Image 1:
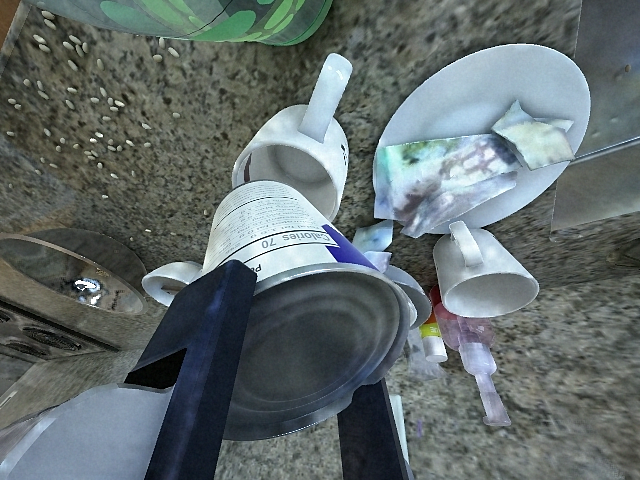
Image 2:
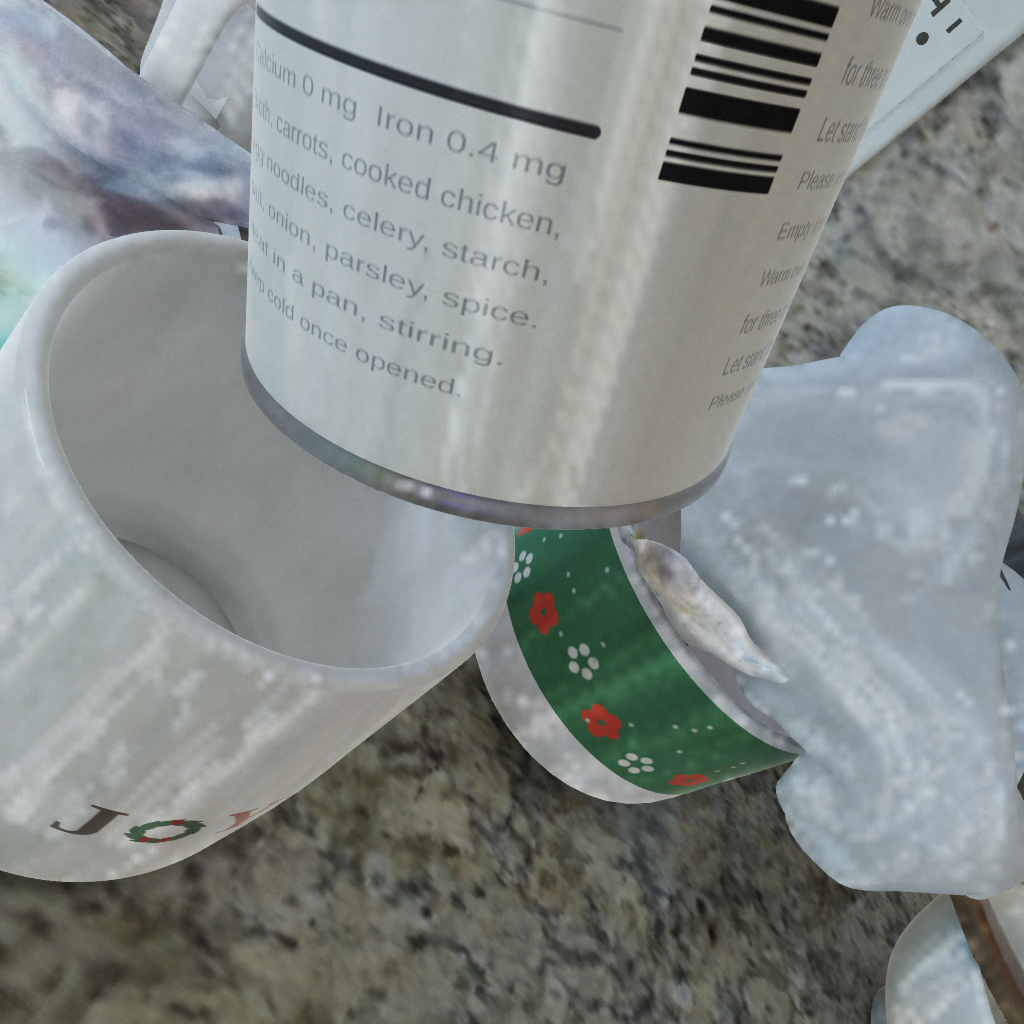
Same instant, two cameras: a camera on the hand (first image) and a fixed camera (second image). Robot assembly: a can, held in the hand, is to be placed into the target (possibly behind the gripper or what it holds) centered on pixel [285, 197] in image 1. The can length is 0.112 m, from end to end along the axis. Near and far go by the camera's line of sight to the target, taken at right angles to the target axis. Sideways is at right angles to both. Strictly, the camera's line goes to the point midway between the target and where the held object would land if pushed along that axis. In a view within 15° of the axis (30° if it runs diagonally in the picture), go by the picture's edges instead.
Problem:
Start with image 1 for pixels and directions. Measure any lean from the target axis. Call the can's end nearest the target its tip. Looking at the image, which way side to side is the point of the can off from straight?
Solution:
Left

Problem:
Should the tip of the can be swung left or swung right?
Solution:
It should be swung right.

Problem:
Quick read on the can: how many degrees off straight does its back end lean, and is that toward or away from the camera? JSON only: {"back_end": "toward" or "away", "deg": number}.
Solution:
{"back_end": "toward", "deg": 26}

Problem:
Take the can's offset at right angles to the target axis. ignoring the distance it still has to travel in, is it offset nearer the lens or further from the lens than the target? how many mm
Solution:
further from the lens, 14.3 mm

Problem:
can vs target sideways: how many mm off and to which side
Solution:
2.0 mm, left

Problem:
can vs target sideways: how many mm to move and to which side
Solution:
2.0 mm, right

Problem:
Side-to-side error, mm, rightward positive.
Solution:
-2.0 mm
